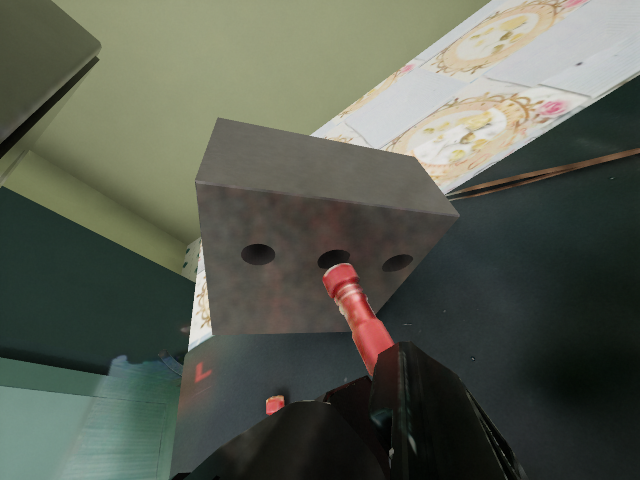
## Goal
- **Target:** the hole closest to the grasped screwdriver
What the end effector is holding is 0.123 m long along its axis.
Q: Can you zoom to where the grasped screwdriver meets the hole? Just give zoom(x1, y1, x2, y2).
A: zoom(280, 240, 440, 400)
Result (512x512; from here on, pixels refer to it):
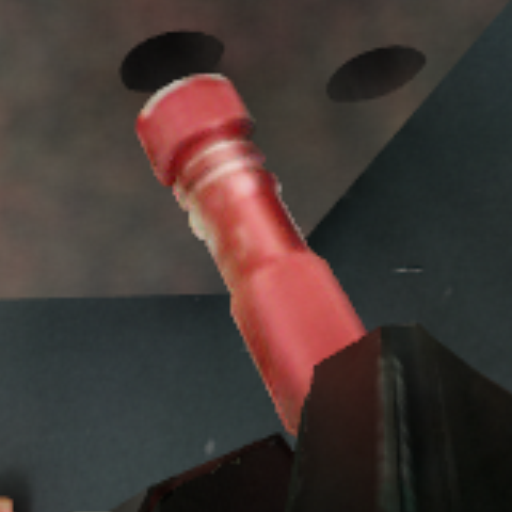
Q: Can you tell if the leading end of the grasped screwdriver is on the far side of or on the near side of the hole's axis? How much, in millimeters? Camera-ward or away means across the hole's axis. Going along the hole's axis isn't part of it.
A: 0.2 mm to the near side
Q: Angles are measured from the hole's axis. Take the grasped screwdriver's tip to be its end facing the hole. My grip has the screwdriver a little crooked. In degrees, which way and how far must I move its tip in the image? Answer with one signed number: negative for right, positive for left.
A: -13°
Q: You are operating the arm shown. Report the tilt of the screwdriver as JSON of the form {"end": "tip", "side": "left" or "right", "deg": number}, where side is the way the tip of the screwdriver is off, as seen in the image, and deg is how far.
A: {"end": "tip", "side": "left", "deg": 13}
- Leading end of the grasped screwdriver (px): (179, 101)
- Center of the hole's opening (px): (170, 62)
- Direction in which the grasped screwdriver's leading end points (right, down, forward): [-0.36, -0.67, 0.65]
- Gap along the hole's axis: 7.5 mm
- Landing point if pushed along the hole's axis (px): (170, 61)
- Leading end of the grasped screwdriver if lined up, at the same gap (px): (179, 102)
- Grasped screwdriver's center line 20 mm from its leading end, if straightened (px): (206, 226)
